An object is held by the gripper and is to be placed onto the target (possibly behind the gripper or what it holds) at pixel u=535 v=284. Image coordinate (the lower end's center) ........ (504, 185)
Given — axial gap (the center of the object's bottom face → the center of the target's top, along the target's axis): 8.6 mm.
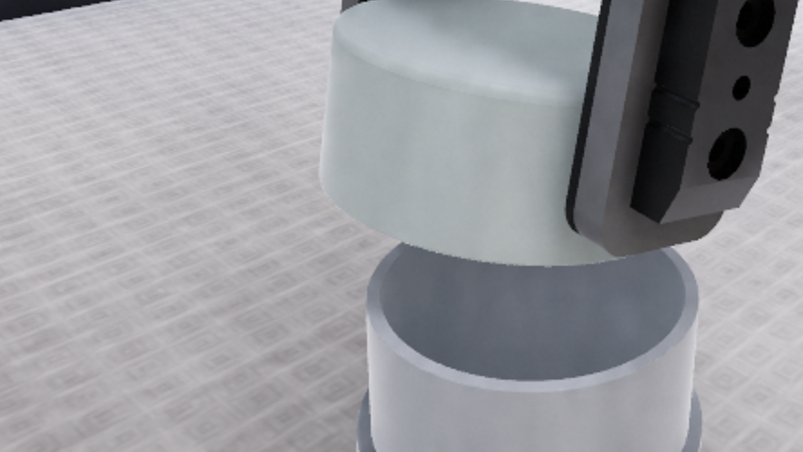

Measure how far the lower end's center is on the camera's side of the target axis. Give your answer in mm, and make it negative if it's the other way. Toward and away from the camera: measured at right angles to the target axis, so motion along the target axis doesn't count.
-13

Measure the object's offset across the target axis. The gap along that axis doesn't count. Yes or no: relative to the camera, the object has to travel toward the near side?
Yes

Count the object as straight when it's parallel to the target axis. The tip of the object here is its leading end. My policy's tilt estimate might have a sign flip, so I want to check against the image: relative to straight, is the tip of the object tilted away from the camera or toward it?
The tip is tilted toward the camera.

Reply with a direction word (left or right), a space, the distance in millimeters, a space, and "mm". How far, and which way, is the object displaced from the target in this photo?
left 5 mm

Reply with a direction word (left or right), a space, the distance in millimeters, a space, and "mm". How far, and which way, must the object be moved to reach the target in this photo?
right 5 mm

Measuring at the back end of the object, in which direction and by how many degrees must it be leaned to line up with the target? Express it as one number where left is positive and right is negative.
+7.0°

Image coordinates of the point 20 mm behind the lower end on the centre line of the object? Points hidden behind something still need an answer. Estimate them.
(523, 52)

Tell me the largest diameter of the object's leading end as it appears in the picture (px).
362 px

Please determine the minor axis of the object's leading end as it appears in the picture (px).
136 px

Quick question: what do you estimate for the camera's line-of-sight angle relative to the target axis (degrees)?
57.2°

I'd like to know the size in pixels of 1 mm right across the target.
7.3

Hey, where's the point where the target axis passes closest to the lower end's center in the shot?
(536, 229)

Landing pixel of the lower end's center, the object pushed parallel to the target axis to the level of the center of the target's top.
(503, 237)

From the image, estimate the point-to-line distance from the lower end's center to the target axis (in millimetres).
13 mm

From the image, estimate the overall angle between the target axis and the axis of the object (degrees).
9.0°
